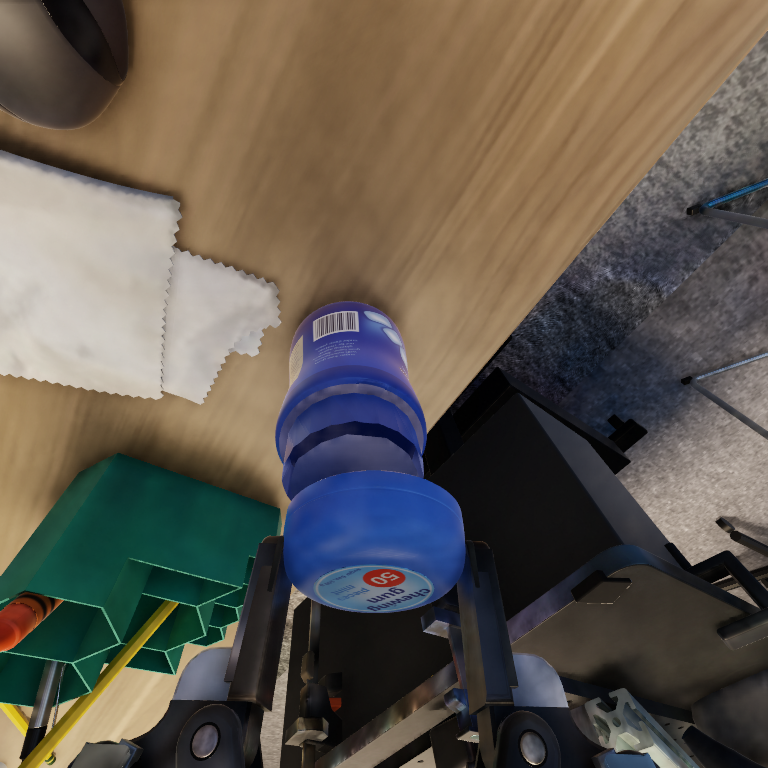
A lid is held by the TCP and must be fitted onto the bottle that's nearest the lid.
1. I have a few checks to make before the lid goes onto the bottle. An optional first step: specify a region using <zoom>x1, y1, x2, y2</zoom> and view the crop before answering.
<zoom>240, 340, 510, 610</zoom>
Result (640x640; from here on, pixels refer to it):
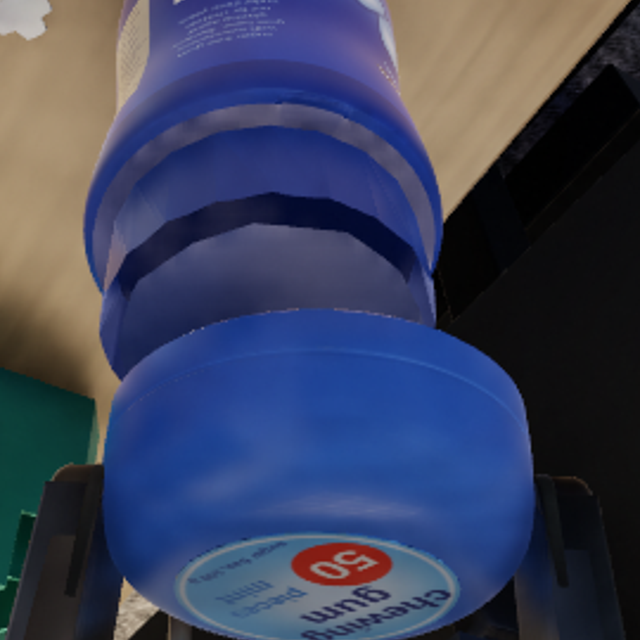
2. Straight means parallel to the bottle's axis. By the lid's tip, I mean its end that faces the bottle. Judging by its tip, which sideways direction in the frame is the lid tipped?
Right
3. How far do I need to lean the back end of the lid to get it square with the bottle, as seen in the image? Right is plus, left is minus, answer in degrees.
5°
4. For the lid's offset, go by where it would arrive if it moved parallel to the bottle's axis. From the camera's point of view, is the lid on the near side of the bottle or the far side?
The far side.
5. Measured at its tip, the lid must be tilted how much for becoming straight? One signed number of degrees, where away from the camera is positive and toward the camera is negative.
+12°
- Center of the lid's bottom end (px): (319, 423)
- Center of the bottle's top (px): (272, 343)
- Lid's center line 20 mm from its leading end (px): (319, 583)
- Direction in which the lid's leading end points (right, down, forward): [-0.01, -0.69, 0.72]
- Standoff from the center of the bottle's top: 12.1 mm
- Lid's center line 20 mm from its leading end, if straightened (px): (333, 563)
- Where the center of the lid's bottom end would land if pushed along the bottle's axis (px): (312, 356)
